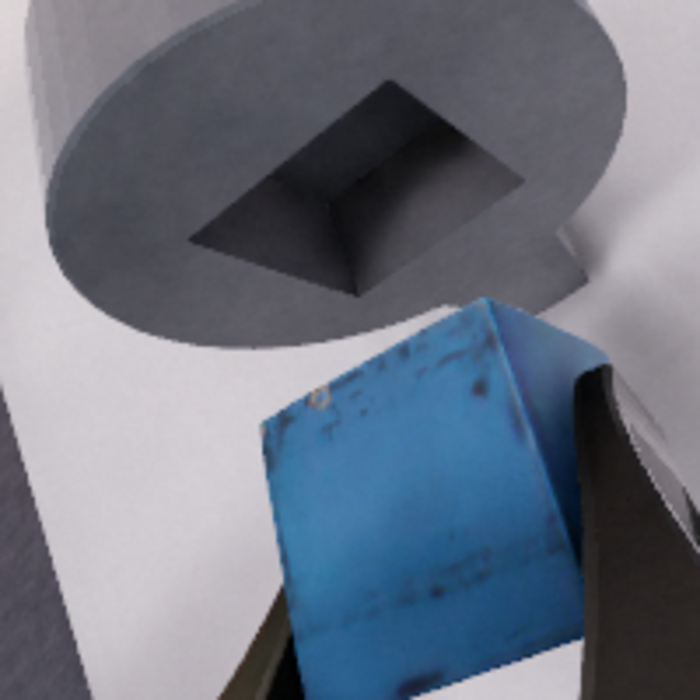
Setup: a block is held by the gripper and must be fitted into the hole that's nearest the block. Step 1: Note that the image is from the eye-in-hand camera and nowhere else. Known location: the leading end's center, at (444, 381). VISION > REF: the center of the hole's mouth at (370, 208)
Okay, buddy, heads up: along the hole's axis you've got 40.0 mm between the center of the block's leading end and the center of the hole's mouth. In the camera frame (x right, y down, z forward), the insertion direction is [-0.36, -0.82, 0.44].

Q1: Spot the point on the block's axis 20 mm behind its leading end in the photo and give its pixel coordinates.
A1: (474, 482)
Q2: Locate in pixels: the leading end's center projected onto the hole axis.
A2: (433, 377)
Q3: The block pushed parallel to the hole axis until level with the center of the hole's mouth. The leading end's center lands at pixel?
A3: (382, 217)
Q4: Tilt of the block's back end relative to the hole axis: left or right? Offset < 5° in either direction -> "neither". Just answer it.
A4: neither
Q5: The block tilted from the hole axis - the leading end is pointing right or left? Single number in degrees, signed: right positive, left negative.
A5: 4
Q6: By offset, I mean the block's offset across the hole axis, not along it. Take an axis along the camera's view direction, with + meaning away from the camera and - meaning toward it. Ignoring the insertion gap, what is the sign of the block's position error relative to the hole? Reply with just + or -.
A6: +
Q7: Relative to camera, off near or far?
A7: Far
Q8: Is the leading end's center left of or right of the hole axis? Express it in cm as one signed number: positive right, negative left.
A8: 0.17
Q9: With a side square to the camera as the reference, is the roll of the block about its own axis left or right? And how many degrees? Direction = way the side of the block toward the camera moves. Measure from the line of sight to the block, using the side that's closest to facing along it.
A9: 29° left
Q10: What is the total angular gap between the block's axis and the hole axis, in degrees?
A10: 4
